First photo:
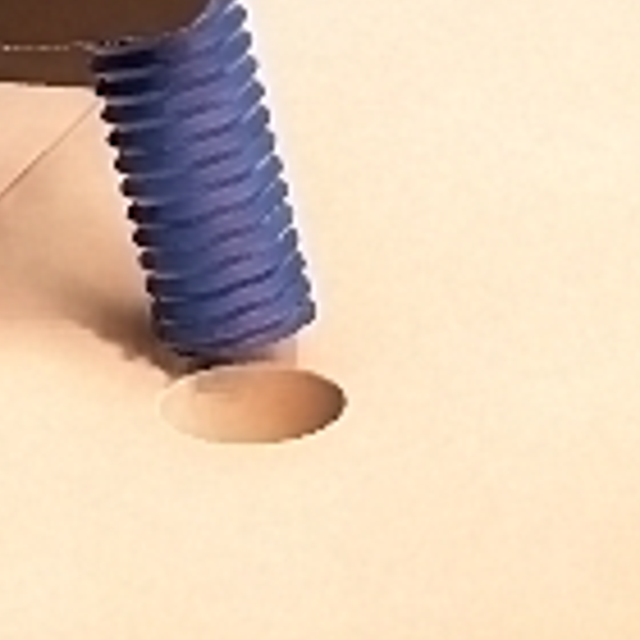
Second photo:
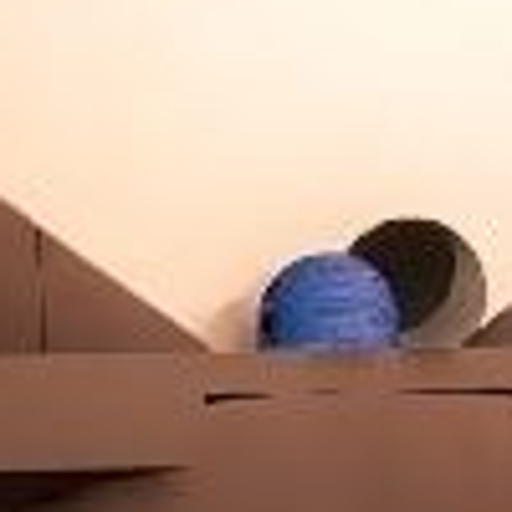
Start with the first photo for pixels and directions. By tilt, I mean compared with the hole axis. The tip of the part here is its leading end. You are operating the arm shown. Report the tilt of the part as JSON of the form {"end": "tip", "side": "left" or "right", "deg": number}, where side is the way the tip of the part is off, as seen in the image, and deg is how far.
{"end": "tip", "side": "right", "deg": 11}
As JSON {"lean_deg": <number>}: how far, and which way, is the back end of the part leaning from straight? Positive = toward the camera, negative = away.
{"lean_deg": -5}
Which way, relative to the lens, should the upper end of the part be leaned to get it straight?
Toward the lens
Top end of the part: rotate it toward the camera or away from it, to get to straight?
Toward
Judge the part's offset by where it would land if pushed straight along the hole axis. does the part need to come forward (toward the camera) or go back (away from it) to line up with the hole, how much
forward, 5.0 mm
